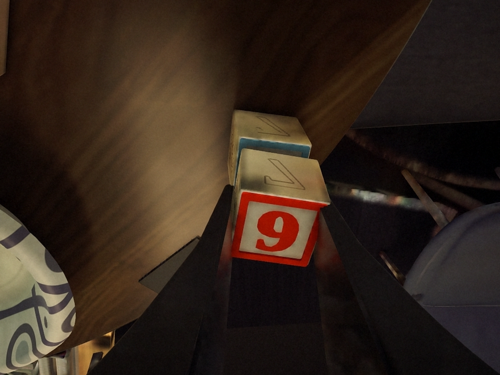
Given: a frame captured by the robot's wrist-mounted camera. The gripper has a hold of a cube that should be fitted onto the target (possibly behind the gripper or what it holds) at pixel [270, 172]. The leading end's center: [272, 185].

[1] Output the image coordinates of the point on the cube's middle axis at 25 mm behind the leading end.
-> [274, 226]

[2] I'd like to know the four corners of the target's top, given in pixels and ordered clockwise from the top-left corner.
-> [240, 138], [312, 146], [297, 202], [231, 197]

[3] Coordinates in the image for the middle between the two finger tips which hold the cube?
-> [269, 189]

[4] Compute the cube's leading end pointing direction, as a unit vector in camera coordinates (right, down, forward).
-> [0.02, -0.57, 0.82]

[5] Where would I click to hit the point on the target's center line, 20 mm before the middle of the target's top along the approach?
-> [276, 202]

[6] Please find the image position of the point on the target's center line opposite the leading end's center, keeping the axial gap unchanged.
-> [272, 179]

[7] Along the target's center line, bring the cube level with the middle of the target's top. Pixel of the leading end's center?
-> [271, 177]

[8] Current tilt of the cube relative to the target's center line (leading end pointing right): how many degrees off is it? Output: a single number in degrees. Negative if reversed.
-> 5

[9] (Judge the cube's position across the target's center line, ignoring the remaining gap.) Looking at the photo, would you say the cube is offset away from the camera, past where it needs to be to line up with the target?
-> Yes

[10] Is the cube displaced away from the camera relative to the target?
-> Yes

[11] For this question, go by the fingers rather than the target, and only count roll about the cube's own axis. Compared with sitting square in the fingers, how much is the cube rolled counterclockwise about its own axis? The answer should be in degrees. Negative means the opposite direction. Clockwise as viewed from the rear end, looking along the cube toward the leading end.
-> -10

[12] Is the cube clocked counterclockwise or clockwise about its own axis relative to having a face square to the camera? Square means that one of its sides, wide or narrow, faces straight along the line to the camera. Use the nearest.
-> clockwise

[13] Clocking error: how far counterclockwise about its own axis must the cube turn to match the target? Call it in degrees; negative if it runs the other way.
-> 1
